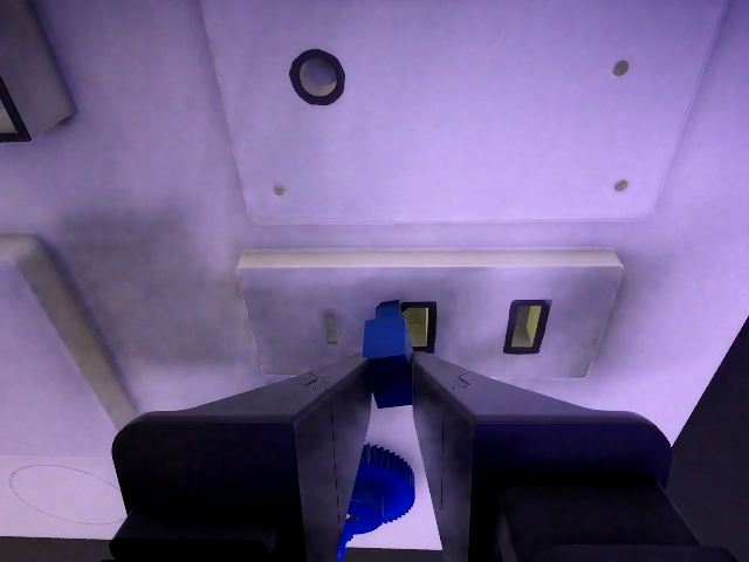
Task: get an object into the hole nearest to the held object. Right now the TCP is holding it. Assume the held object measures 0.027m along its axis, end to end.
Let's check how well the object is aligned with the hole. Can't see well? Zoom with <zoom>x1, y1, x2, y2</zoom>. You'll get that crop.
<zoom>310, 280, 460, 430</zoom>
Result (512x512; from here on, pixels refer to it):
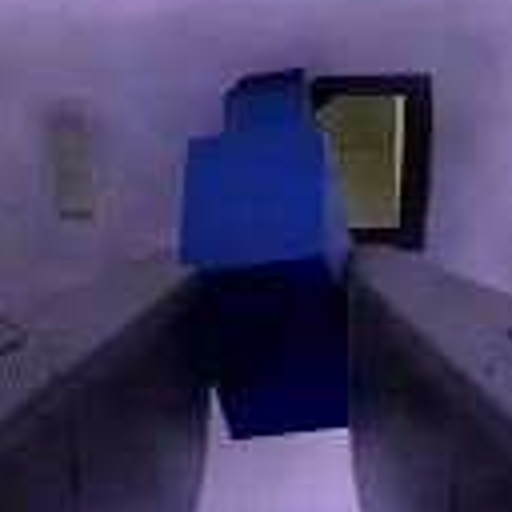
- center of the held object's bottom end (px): [278, 139]
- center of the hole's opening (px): [350, 167]
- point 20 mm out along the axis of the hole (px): [353, 325]
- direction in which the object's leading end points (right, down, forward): [0.03, -0.59, 0.80]
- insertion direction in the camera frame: [0.05, -0.62, 0.79]
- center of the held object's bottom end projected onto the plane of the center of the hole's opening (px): [278, 132]
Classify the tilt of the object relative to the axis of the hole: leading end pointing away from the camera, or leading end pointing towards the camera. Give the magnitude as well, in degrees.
away, 2 degrees
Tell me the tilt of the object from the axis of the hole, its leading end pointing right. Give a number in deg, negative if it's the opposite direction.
-1
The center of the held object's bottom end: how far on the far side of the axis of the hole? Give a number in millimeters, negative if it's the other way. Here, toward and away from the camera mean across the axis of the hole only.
-4.5
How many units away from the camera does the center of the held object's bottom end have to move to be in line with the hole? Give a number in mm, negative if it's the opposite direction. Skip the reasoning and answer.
4.5
